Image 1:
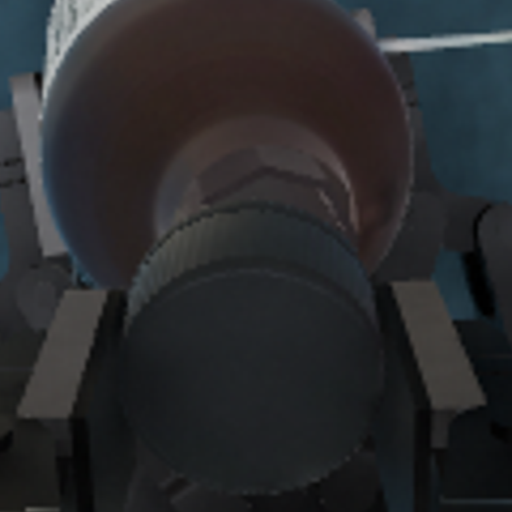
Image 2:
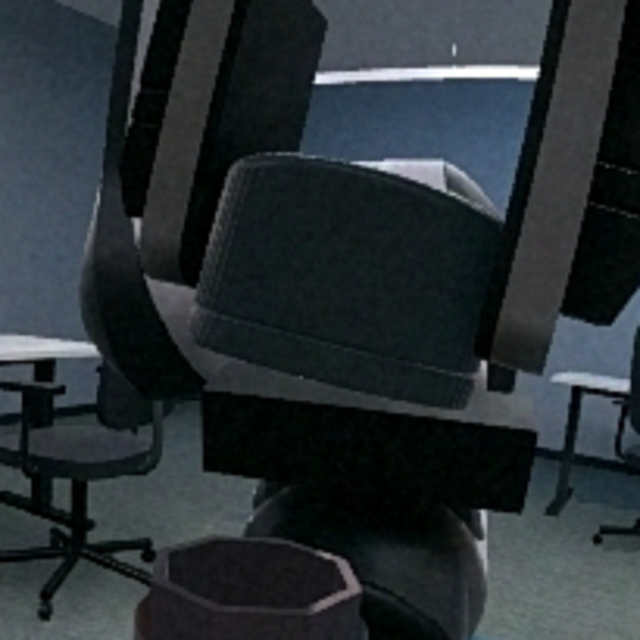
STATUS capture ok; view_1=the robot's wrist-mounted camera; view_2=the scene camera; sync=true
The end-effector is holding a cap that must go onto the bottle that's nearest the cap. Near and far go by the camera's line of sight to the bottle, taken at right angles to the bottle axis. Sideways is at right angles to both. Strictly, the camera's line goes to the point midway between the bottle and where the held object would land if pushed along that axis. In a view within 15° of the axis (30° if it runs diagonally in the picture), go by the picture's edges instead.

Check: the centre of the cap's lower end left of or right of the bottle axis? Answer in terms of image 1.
Left

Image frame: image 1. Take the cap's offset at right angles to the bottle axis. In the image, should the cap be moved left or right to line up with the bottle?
Right

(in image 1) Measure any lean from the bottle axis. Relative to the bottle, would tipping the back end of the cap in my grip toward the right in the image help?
Yes
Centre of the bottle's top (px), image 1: [273, 250]
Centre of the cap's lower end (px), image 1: [252, 314]
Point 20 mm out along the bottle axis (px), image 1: [299, 301]
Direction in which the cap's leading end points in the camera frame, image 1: [0.00, -0.32, 0.95]
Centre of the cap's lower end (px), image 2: [327, 371]
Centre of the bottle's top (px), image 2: [253, 569]
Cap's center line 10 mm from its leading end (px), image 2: [351, 277]
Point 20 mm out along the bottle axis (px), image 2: [267, 393]
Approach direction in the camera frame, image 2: [-0.09, 0.98, 0.19]
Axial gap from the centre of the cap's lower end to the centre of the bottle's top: 23.2 mm
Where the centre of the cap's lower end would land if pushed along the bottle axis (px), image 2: [306, 581]
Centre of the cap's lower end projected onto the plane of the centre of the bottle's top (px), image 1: [228, 253]

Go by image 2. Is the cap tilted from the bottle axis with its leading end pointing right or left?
Left

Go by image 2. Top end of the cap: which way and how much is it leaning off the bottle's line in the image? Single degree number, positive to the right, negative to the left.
9°

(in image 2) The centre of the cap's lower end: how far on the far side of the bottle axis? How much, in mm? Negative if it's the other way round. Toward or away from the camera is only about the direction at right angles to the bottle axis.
-2.2
